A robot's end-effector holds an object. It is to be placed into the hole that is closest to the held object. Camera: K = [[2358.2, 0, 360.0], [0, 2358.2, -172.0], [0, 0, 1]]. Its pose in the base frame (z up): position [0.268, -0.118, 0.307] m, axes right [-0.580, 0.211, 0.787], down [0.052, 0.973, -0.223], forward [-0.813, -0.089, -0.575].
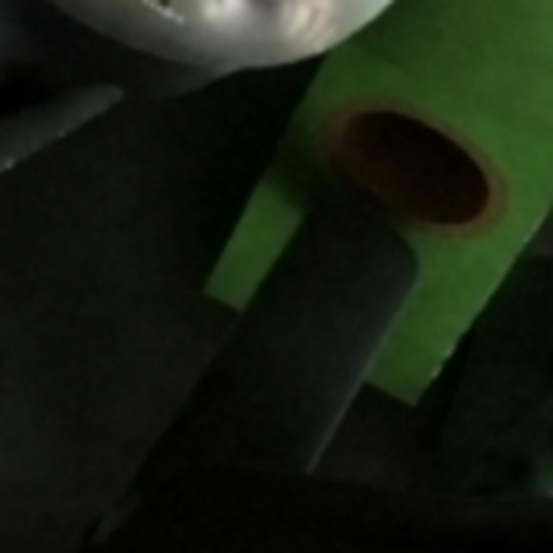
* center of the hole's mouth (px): [412, 169]
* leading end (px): [369, 236]
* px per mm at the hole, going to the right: 11.8
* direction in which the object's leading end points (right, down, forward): [0.45, -0.61, 0.66]
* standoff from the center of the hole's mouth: 1.3 mm
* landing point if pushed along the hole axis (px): [374, 225]

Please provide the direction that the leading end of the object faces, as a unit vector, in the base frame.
[-0.82, -0.56, 0.11]

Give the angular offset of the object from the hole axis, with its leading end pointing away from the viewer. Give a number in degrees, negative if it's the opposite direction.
-4.4

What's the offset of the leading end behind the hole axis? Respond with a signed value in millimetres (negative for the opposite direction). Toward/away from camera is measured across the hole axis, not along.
9.3

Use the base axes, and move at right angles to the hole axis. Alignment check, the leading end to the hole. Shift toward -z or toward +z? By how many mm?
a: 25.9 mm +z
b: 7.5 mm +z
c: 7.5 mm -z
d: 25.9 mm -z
b

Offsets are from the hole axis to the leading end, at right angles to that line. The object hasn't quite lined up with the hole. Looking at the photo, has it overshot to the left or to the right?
It has overshot to the left.

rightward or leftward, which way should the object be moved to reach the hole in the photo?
rightward

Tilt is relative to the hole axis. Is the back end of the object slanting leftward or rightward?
It slants leftward.
